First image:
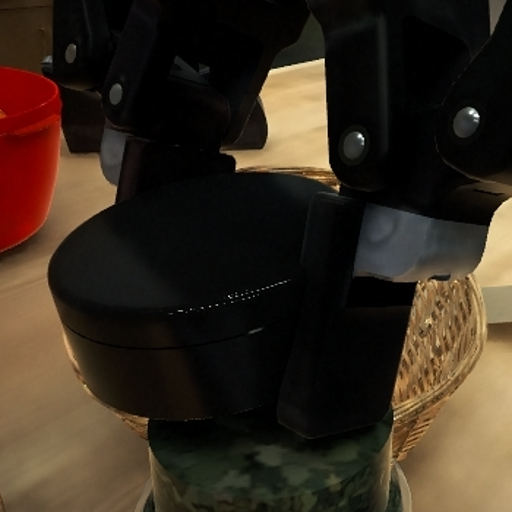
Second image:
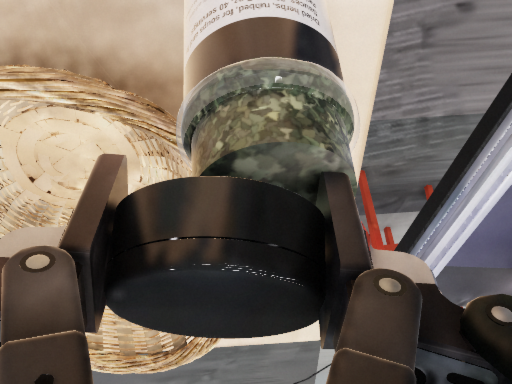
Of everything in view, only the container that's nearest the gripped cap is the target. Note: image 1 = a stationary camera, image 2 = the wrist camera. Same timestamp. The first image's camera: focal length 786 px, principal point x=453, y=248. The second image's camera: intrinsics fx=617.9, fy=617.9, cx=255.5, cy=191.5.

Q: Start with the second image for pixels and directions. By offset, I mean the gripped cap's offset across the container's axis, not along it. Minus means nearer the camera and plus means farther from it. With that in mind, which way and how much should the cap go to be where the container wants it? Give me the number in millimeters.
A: +3.7 mm
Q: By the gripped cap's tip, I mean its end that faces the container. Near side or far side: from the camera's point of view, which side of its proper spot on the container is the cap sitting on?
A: Near side
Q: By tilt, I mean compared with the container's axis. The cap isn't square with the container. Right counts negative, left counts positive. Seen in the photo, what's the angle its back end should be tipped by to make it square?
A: -5°
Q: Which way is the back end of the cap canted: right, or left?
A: It's canted left.
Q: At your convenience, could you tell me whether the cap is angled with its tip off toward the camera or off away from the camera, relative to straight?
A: Toward
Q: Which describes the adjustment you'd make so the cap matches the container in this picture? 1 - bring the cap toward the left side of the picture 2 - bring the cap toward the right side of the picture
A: 2
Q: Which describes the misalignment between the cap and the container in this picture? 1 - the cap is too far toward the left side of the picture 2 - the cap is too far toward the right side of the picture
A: 1
